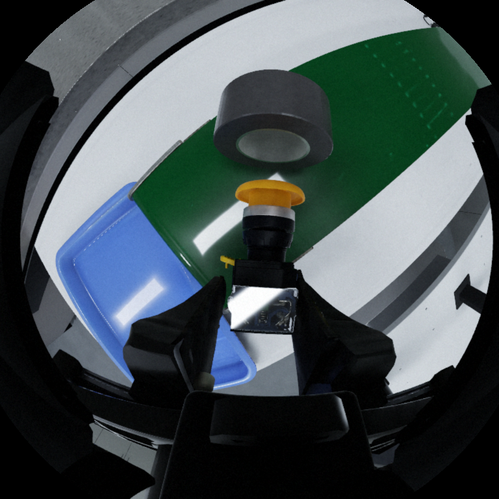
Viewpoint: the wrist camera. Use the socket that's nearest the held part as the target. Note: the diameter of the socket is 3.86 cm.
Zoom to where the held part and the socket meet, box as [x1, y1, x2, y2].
[120, 100, 400, 380]
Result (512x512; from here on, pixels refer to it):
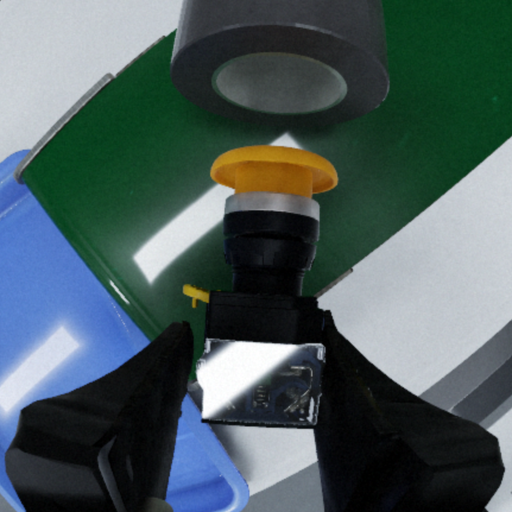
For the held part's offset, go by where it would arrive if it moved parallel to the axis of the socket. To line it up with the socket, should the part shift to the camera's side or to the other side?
the camera's side
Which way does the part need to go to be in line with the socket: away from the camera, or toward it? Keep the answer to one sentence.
It needs to go toward the camera.
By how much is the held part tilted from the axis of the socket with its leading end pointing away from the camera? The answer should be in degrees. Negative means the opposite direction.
3
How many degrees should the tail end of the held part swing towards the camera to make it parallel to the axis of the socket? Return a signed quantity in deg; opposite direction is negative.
-3
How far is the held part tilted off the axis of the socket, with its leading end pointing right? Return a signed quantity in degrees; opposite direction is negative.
-1
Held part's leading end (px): [274, 162]
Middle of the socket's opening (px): [279, 88]
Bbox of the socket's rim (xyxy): [216, 55, 341, 112]
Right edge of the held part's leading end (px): [332, 167]
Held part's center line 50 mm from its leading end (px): [264, 330]
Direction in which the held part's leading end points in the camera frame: [0.07, -1.00, 0.03]
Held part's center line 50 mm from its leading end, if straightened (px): [261, 328]
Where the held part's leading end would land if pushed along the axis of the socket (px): [279, 93]
